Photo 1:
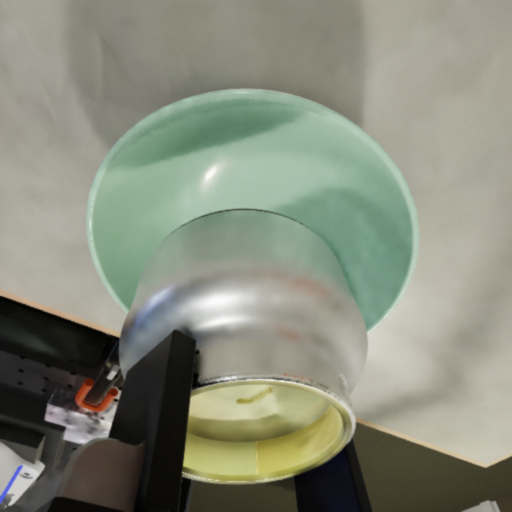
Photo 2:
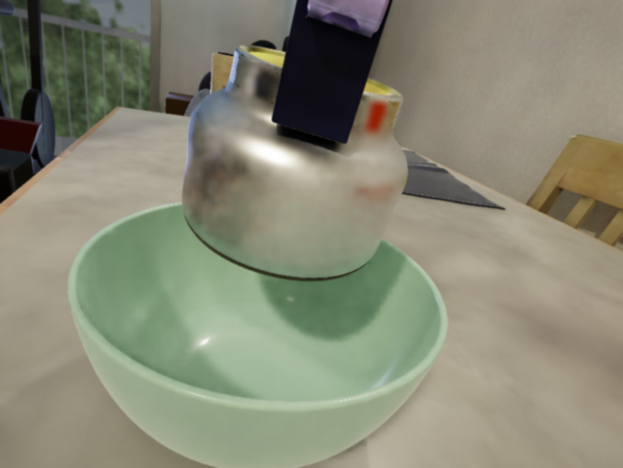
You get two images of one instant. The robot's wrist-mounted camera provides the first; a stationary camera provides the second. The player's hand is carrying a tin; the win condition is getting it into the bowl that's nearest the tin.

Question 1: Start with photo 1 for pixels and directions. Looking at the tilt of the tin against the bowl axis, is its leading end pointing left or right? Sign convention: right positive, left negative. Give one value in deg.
-8

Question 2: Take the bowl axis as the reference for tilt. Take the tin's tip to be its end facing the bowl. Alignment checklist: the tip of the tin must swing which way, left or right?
right

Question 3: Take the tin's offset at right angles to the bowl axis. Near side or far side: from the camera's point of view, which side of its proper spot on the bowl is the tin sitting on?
Near side

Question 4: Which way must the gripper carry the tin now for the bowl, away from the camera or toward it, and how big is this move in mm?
Away from the camera, 1.7 mm.
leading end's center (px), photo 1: [242, 291]
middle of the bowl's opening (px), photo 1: [248, 268]
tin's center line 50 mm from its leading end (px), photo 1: [247, 404]
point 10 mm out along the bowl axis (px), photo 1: [246, 281]
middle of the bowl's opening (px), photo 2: [273, 261]
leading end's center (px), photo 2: [282, 221]
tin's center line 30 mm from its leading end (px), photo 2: [300, 154]
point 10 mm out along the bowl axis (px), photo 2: [276, 241]
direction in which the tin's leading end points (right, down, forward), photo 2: [-0.26, 0.83, 0.49]
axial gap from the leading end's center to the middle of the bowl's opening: 18.8 mm
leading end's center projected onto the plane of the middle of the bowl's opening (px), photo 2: [276, 259]
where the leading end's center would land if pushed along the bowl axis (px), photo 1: [247, 264]

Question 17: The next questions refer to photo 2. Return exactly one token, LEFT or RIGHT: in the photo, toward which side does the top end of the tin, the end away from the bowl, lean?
RIGHT
